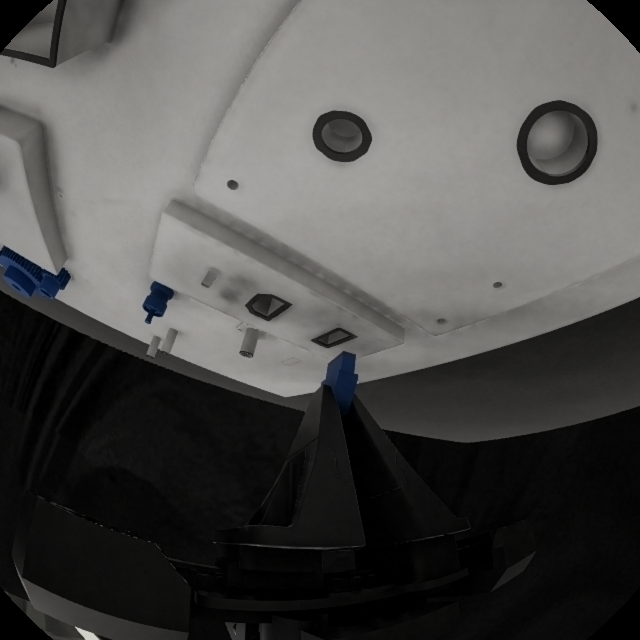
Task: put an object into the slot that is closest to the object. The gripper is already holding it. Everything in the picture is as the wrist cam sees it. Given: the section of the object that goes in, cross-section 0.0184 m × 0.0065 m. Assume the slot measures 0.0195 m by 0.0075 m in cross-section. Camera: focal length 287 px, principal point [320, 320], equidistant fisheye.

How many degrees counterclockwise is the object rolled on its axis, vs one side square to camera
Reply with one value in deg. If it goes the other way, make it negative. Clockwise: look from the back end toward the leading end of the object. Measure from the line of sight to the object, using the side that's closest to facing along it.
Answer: -22
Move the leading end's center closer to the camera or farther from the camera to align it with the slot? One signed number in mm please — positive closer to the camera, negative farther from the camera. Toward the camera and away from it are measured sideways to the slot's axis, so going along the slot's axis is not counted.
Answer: 0.0
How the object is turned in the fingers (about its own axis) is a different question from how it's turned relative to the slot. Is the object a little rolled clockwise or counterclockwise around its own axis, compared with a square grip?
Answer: counterclockwise
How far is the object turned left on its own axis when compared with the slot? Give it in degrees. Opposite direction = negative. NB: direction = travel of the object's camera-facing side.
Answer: 15
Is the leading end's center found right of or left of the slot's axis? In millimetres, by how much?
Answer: right, 5.5 mm
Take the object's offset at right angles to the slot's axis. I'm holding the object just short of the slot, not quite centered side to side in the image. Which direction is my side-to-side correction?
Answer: Leftward.
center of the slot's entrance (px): [333, 338]
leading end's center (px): [341, 359]
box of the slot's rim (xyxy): [315, 330, 351, 346]
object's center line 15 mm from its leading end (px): [337, 389]
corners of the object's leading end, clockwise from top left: [327, 363], [343, 350], [356, 354], [339, 366]
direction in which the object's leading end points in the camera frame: [0.15, -0.85, 0.51]
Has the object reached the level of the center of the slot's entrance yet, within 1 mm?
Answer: no
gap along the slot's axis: 10.0 mm
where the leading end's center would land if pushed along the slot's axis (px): [344, 340]
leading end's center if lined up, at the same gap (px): [329, 357]
